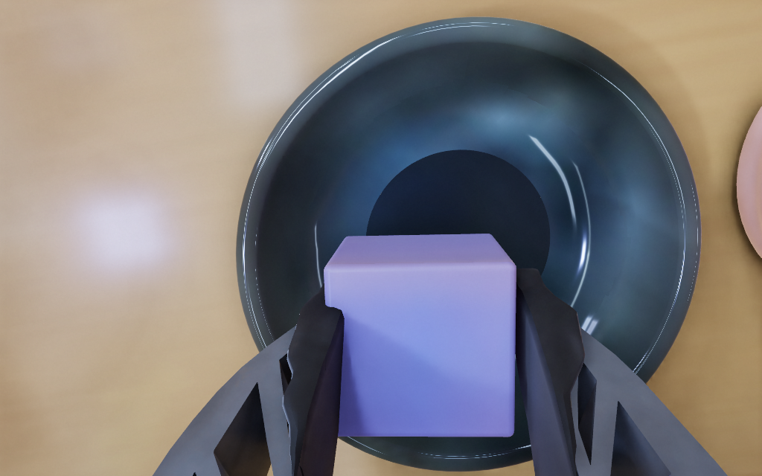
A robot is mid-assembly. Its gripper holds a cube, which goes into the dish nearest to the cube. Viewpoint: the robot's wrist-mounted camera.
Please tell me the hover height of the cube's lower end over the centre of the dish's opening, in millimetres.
1 mm
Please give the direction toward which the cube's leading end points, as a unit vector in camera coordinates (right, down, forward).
[0.06, -0.17, 0.98]
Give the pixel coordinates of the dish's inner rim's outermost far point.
(510, 451)
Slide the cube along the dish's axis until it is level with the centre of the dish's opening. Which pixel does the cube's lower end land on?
(418, 302)
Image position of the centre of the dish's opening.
(467, 264)
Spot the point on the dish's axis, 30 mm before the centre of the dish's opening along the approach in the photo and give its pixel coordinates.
(489, 315)
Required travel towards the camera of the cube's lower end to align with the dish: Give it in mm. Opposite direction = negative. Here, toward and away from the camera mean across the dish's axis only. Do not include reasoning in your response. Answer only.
5
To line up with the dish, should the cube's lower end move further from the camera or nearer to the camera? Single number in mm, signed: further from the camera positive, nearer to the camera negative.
-5
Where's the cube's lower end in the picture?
(419, 303)
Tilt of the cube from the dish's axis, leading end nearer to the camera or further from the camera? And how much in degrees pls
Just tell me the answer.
Further, 2.6°
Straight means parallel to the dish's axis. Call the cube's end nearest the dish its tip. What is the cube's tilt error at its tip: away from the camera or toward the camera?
The tip is off by 2.6° away from the camera.
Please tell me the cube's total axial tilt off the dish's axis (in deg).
2.7°
